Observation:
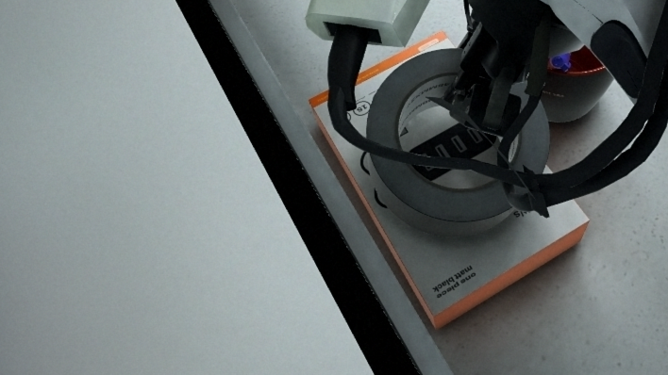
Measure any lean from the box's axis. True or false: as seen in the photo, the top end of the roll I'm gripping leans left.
False
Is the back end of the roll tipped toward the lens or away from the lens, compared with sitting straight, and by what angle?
Toward the lens, 8°
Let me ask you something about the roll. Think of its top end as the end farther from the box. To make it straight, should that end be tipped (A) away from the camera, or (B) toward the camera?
A
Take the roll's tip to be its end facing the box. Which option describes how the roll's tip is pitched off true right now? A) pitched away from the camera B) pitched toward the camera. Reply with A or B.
A
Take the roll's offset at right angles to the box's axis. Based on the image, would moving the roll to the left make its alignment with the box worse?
No
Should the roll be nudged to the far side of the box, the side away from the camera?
Yes
